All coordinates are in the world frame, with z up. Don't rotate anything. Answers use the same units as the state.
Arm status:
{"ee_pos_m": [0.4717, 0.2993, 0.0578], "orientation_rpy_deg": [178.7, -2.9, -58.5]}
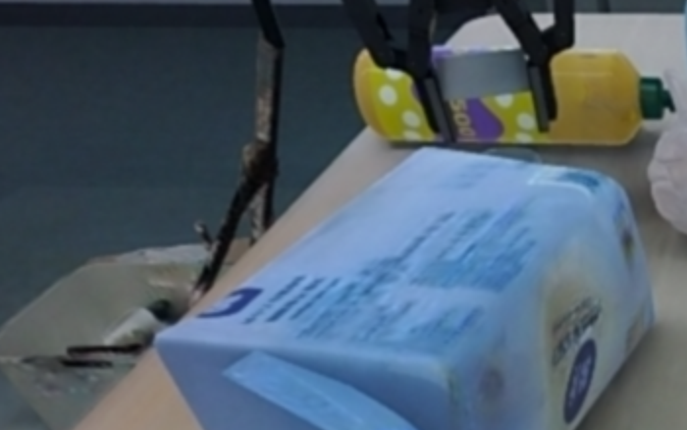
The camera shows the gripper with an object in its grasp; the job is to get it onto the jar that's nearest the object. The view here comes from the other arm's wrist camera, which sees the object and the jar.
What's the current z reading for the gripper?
0.0578
